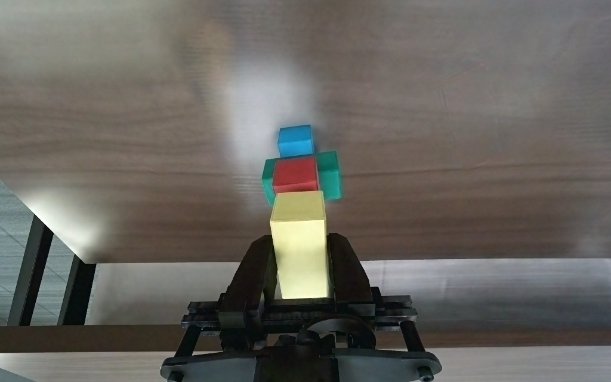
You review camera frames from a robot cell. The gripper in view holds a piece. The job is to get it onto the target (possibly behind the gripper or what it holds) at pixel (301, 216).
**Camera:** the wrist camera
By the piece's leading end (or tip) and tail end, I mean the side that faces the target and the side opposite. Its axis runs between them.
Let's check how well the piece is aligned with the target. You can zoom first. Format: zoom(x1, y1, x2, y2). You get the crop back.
zoom(210, 140, 370, 300)
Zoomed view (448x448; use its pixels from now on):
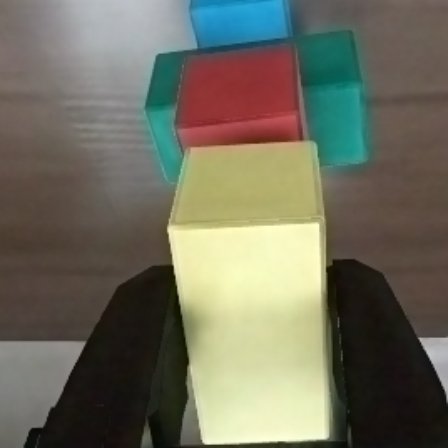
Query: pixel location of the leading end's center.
[258, 255]
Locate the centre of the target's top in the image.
[256, 213]
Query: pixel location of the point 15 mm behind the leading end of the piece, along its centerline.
[258, 299]
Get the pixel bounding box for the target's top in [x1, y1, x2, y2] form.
[170, 110, 326, 295]
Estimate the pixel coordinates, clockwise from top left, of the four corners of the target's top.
[170, 126], [300, 110], [326, 285], [221, 295]
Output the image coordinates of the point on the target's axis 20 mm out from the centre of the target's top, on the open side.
[255, 277]
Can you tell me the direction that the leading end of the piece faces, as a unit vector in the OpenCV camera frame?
[-0.01, -0.50, 0.87]
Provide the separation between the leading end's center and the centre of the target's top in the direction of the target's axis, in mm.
13.5
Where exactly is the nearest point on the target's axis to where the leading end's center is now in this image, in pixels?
[256, 255]
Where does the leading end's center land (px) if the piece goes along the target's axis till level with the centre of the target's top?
[259, 214]
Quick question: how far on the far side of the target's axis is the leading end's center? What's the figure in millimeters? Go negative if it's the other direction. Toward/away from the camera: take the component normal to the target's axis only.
0.0
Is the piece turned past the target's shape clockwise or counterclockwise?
clockwise
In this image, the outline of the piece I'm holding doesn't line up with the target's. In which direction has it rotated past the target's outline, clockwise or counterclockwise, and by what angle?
Clockwise, 5.3°.
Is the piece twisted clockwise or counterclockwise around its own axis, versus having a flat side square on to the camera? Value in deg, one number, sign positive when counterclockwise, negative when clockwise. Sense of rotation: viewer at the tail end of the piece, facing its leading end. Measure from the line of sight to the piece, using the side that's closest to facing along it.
3.9
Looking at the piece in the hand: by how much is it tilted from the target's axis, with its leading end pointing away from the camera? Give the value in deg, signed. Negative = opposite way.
9.9
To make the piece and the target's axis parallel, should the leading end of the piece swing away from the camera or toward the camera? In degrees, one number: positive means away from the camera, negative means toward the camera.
-9.9
